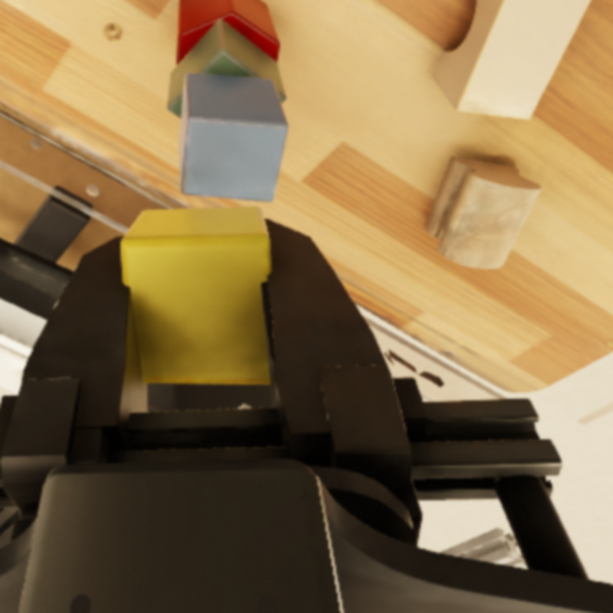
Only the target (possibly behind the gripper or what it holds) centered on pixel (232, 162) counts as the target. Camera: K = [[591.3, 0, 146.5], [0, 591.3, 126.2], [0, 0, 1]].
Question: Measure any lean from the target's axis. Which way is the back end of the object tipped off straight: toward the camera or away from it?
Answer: The back end is tipped toward the camera.

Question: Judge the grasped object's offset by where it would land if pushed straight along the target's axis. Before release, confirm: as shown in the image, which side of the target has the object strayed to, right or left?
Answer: Left

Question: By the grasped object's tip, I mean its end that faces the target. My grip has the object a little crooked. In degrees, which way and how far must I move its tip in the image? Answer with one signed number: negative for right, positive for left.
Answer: 2.4°

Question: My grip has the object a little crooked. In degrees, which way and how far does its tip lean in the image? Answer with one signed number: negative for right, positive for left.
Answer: -2.4°

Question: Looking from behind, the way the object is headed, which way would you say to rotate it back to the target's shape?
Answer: Clockwise.

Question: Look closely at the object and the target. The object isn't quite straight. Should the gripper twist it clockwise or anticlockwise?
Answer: clockwise

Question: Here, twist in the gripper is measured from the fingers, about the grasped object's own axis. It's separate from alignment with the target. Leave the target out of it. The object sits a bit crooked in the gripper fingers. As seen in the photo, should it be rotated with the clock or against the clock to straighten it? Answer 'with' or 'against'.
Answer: against

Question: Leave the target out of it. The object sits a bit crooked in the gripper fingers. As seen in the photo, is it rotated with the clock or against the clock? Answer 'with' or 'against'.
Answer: with

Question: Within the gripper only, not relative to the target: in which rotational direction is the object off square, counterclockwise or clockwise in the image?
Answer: Clockwise
